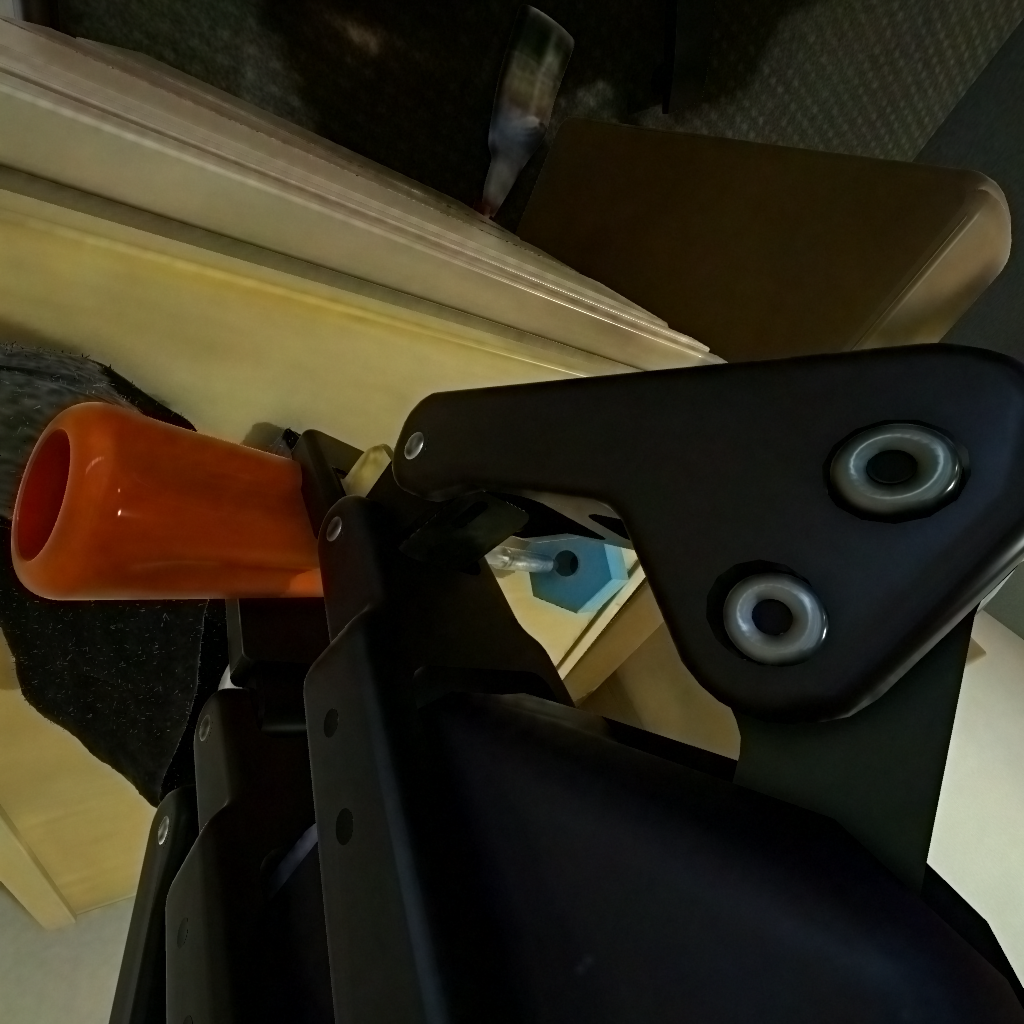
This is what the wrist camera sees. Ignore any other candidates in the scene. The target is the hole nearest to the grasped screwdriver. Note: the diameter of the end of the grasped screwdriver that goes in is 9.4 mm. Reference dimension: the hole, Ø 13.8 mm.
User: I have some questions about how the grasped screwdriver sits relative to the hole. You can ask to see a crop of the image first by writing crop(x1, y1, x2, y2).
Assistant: crop(510, 510, 610, 610)
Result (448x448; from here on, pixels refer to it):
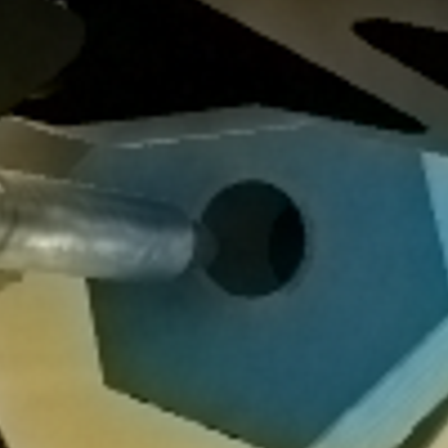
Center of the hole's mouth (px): [250, 238]
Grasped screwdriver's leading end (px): [211, 248]
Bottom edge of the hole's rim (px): [243, 297]
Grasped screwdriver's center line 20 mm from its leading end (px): [138, 238]
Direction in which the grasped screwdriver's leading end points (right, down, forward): [0.49, 0.16, 0.86]
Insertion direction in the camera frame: [0.50, 0.16, 0.85]
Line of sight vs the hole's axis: 23°
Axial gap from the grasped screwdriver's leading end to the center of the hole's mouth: 1.4 mm
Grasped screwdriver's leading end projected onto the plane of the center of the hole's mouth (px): [216, 249]
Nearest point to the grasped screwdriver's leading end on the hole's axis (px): [245, 238]
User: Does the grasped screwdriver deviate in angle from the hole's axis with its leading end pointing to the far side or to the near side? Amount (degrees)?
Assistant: Far side, 1°
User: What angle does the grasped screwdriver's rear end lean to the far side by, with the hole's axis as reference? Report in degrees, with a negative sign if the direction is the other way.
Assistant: -1
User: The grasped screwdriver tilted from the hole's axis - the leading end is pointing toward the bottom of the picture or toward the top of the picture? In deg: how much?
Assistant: 0°
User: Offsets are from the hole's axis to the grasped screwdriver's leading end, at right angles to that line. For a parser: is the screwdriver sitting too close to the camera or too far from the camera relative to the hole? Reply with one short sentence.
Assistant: It is too far from the camera.
